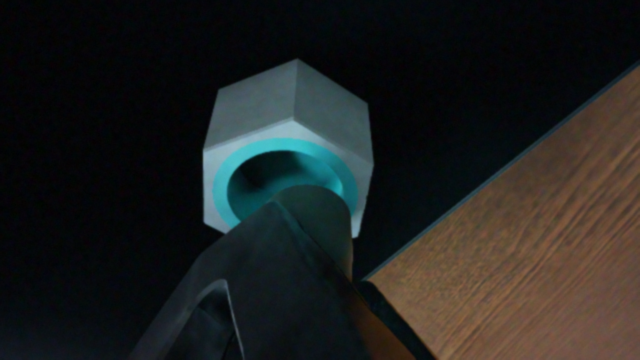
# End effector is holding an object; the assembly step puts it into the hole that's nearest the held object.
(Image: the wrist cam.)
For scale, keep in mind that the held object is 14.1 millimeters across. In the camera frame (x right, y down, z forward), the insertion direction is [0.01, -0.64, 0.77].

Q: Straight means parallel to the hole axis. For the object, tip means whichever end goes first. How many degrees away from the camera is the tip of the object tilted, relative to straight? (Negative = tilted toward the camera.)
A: 5°

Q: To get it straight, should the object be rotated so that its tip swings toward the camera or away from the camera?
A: Toward the camera

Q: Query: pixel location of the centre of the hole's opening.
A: [285, 196]

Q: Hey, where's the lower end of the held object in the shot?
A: [306, 218]

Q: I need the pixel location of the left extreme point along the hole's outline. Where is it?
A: [226, 193]

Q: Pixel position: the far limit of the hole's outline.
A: [283, 238]

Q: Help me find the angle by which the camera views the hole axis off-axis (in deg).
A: 41°

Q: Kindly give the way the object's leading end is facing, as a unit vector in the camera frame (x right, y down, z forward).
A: [0.01, -0.57, 0.82]

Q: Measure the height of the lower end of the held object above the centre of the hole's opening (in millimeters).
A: 5 mm

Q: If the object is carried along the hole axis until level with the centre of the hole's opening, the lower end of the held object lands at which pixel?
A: [307, 197]
